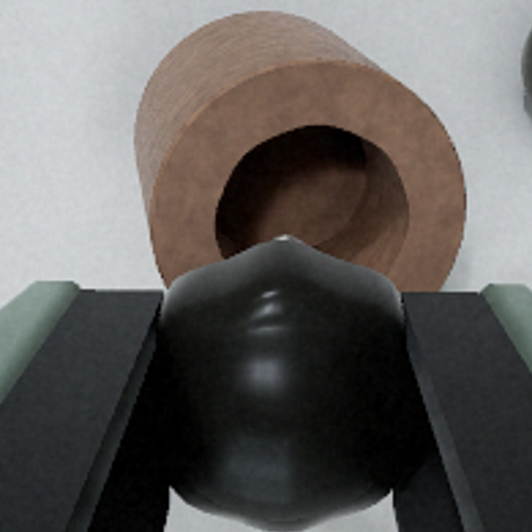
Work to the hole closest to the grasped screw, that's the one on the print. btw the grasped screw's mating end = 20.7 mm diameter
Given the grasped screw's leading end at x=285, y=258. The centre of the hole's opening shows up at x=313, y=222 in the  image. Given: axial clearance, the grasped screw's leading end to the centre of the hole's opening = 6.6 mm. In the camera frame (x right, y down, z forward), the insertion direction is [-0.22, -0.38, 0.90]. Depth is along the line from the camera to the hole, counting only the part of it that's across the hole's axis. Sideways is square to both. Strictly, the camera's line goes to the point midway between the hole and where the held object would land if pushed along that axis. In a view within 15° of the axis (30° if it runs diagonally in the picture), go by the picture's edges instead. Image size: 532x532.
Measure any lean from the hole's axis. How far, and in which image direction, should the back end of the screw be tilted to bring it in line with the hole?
12° to the right
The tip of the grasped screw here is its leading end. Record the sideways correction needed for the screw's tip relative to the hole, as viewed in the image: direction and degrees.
Left, 12°
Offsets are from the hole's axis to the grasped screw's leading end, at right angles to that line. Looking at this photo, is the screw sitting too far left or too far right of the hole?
It's sitting too far left.
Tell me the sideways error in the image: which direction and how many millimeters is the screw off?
Left, 4.9 mm
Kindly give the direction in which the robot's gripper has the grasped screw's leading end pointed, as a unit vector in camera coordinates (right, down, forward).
[-0.04, -0.48, 0.88]
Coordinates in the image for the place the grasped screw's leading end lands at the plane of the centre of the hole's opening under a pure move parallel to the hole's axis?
x=276, y=239
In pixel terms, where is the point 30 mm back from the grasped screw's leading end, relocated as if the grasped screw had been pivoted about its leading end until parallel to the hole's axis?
x=343, y=373
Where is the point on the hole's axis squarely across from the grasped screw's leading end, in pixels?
x=325, y=240
